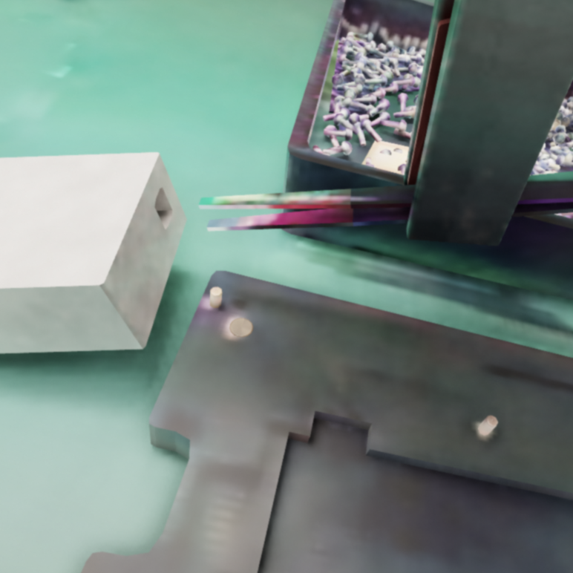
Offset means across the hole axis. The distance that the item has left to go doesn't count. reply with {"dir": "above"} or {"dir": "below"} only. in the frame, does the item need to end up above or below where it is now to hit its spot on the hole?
{"dir": "above"}
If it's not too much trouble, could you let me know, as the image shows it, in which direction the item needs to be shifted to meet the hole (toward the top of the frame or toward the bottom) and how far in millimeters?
Toward the top of the frame, 1.9 mm
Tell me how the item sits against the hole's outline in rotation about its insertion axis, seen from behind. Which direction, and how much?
Clockwise, 6 degrees
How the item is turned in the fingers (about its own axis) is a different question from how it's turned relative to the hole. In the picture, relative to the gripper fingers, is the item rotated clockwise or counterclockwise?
It's rotated clockwise.
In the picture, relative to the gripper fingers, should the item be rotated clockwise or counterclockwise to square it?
It should be rotated counterclockwise.
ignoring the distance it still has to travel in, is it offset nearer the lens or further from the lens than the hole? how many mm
nearer the lens, 4.9 mm
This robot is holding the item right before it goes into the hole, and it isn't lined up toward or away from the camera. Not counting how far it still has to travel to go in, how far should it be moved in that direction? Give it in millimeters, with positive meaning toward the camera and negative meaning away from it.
-4.9 mm
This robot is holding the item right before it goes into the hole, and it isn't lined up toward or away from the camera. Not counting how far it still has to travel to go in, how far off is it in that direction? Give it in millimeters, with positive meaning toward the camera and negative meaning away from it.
+4.9 mm
